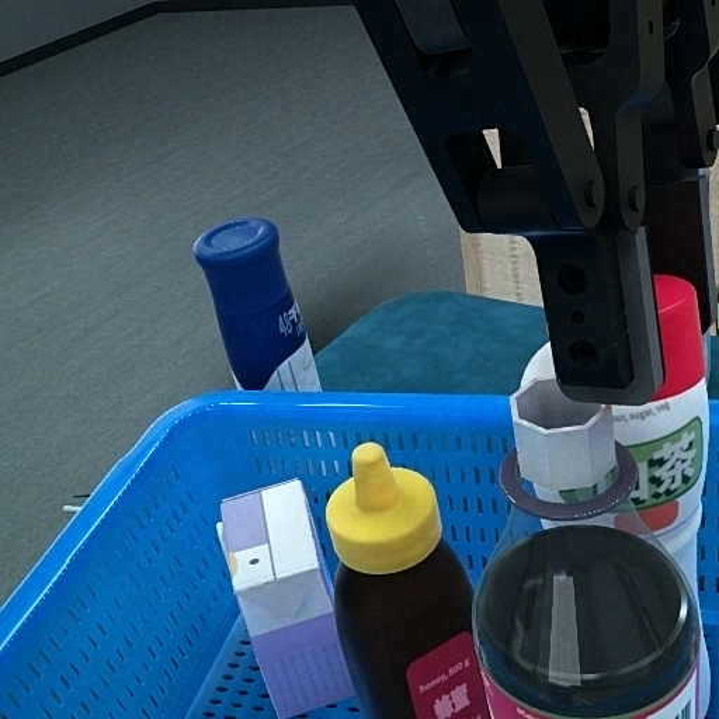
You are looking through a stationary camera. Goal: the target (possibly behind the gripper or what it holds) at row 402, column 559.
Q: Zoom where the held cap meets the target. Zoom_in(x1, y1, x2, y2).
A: zoom_in(409, 220, 719, 530)
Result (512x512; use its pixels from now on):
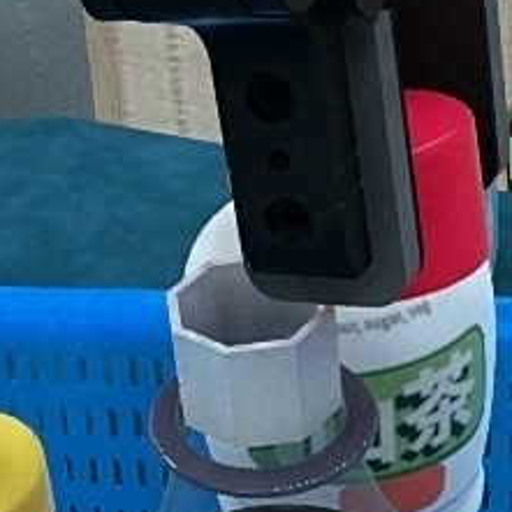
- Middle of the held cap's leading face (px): (377, 258)
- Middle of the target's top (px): (248, 300)
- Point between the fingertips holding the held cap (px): (380, 190)
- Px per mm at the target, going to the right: 7.0
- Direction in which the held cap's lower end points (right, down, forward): [0.24, 0.91, 0.33]
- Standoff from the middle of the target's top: 5.8 mm
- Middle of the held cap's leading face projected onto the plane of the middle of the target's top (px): (379, 291)

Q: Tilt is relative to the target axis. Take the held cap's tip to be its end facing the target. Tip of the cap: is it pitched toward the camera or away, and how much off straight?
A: Toward, 11°

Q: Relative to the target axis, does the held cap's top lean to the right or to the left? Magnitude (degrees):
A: 5 degrees left

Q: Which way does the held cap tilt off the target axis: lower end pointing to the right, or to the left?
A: Right
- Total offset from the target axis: 18.3 mm
